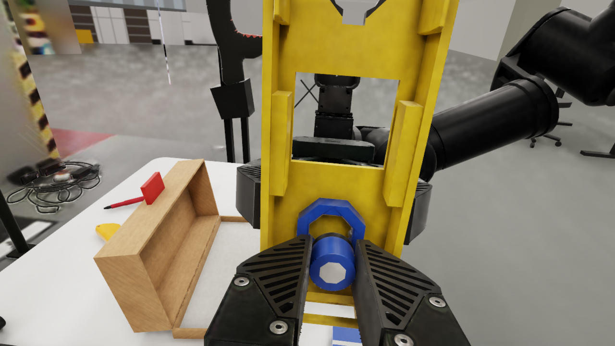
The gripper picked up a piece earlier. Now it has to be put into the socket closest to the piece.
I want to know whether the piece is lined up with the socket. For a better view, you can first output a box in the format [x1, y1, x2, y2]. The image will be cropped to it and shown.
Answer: [310, 190, 410, 290]
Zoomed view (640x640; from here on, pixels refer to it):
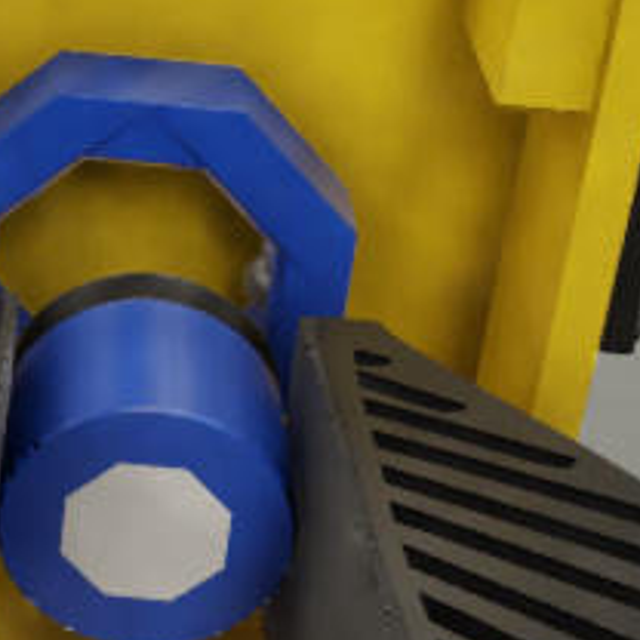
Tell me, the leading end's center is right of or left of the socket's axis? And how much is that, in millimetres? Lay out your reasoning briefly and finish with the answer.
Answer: Leading end at (141, 370), socket at (128, 292)
Gap along the axis ≈ 4.4 mm
Pushed straight in, it lands at (141, 339)
Its miss has a component of 12.3 px right
Scale that way ≈ 11.93 px/mm
Offset = 12.3 / 11.93 = 1.0 mm
Answer: right, 1.0 mm
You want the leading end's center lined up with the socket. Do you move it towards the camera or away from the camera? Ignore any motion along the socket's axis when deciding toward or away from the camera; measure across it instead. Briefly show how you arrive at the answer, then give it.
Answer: Leading end at (141, 370), socket at (128, 292)
Gap along the axis ≈ 4.4 mm
Pushed straight in, it lands at (141, 339)
Its miss has a component of 47.2 px away from the camera
Scale that way ≈ 10.07 px/mm
Offset = 47.2 / 10.07 = 4.7 mm
Answer: towards
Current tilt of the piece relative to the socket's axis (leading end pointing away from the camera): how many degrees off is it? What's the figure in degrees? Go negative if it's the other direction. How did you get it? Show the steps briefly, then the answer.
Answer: If it were straight, the piece would be seen about 36° from end-on
It's seen about 36° from end-on
Its rear end leans 36 - 36 = 0°
Answer: 0
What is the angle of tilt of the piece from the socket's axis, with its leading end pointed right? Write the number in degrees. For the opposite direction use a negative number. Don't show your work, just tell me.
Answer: 0
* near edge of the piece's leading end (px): (140, 262)
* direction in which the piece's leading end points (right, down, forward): [0.06, -0.37, 0.93]
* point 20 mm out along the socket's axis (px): (129, 445)
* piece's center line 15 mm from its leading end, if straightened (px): (144, 491)
